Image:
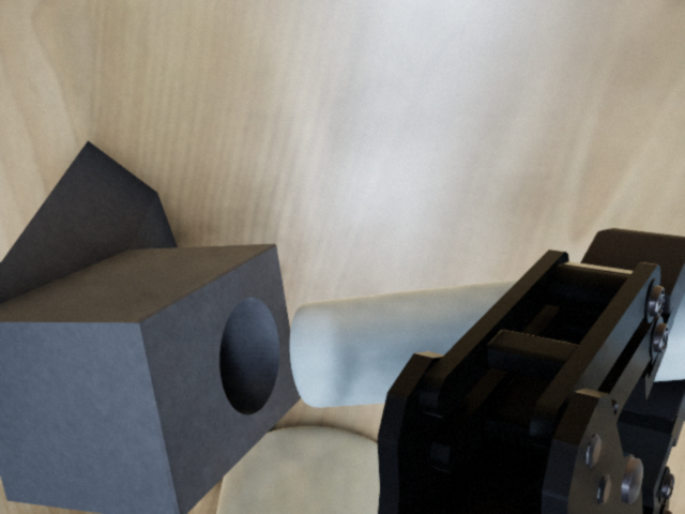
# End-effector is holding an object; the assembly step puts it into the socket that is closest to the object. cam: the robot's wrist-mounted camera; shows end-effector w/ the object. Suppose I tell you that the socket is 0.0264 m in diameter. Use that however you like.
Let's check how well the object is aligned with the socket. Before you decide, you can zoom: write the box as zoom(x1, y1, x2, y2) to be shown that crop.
zoom(130, 80, 460, 410)
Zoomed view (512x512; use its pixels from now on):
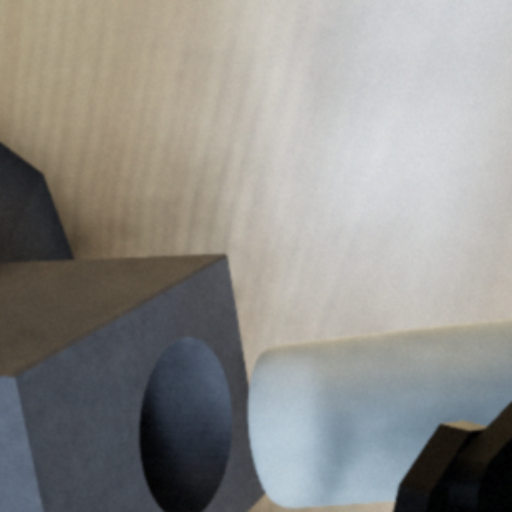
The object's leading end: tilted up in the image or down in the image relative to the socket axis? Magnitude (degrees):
down, 6 degrees
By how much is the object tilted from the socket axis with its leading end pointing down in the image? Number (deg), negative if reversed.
6
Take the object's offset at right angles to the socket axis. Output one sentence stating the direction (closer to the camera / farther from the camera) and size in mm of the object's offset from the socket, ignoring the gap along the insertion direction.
The object is 8.4 mm farther from the camera.
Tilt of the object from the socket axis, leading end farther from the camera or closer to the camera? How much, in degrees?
closer, 7 degrees
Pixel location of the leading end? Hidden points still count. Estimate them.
(273, 426)
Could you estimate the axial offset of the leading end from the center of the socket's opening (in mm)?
9.7 mm
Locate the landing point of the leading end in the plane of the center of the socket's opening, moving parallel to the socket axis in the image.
(217, 425)
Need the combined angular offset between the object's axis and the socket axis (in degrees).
9 degrees
